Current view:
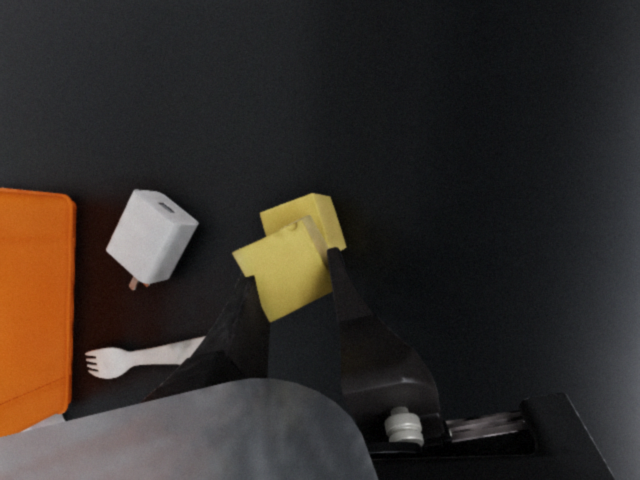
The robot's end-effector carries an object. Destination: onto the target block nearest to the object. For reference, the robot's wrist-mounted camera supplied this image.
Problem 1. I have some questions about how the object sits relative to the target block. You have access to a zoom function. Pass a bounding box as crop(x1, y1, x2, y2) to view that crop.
crop(190, 150, 390, 350)
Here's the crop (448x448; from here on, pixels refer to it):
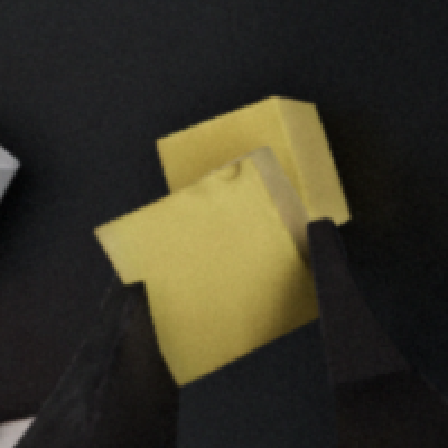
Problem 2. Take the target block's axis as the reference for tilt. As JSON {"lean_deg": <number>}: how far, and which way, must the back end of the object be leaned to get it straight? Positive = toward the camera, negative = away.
{"lean_deg": -12.2}
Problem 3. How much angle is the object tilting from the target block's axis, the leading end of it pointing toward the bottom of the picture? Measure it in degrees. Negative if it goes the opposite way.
-6.1
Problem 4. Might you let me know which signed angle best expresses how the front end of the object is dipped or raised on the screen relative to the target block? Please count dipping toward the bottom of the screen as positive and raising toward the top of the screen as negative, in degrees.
-6.1°
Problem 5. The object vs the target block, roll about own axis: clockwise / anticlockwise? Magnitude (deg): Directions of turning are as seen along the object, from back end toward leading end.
anticlockwise, 10.7°
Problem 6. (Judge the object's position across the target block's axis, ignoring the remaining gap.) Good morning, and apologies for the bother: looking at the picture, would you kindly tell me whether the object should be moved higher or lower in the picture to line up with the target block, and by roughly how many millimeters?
Higher, by 14.0 mm
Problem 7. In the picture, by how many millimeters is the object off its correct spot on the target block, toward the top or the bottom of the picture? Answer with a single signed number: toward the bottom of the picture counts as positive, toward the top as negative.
+14.0 mm
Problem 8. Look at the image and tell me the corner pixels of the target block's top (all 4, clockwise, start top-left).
(153, 138), (274, 95), (315, 233), (190, 269)
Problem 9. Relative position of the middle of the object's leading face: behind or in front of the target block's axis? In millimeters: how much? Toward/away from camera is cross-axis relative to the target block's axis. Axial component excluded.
in front, 3.7 mm
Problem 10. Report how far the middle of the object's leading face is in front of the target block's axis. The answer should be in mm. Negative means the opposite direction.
3.7
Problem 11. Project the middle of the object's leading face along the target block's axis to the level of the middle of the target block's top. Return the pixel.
(255, 238)
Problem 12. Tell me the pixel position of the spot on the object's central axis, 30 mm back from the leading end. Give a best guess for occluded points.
(216, 269)
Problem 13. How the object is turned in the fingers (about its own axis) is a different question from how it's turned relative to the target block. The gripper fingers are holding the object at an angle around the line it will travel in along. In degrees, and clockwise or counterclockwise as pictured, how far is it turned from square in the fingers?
13.9 degrees, counterclockwise
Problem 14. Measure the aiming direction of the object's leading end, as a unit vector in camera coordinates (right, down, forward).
[0.11, -0.12, 0.99]
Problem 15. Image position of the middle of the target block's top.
(231, 184)
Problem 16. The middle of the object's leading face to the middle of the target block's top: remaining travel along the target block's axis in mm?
8.0 mm
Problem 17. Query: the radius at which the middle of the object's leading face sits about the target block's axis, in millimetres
14.5 mm
